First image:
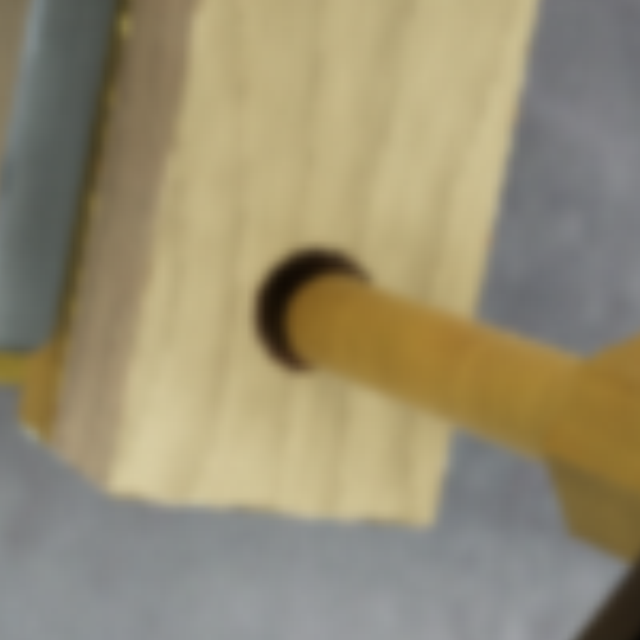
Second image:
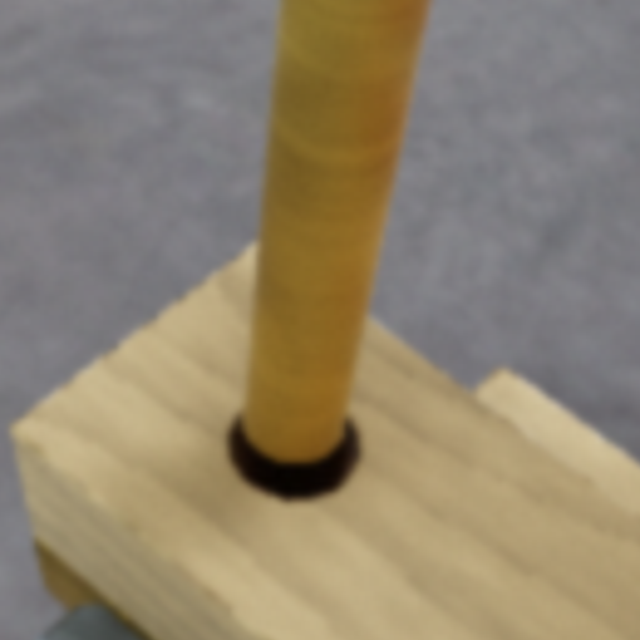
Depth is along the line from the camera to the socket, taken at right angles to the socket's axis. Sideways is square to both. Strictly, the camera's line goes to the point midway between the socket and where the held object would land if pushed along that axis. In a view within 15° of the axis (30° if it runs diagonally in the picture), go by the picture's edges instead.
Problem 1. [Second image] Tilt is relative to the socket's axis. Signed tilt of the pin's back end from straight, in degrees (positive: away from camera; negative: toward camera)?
-2°
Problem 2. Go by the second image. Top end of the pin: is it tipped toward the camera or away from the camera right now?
toward
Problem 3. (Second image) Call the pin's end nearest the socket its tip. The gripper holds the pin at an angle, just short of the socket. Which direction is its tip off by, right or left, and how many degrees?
Left, 2 degrees
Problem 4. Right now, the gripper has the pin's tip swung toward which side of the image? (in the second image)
Left
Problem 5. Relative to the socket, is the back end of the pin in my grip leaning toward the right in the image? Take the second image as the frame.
Yes
